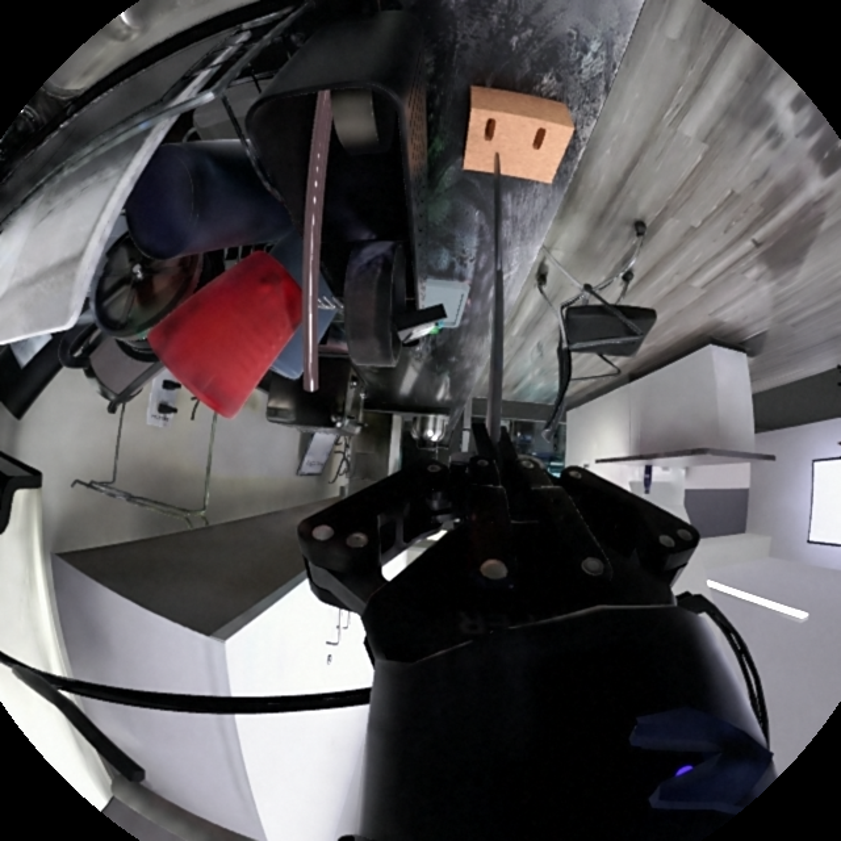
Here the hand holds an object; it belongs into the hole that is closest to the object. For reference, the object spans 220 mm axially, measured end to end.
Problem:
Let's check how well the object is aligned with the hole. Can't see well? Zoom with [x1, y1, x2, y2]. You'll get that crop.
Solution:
[430, 100, 570, 240]
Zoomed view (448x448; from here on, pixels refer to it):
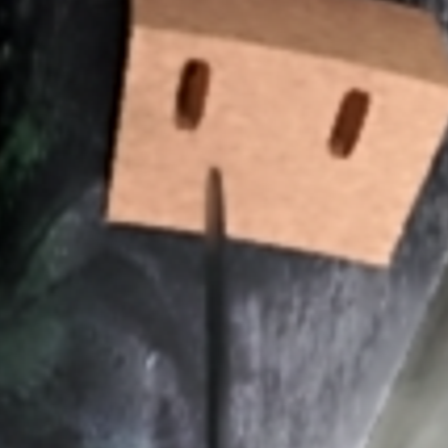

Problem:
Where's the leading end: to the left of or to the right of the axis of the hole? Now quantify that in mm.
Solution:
Right, 3.3 mm

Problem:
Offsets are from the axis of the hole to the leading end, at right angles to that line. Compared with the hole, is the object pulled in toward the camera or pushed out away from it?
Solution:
Pushed out

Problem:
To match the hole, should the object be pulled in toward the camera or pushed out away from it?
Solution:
Pulled in

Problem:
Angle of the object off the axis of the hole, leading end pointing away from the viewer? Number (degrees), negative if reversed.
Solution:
-0.3
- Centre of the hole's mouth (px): (191, 96)
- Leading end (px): (211, 175)
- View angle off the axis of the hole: 33.7°
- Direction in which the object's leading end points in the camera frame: [0.09, -0.99, 0.13]
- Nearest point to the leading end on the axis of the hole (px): (195, 166)
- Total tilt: 0.5°
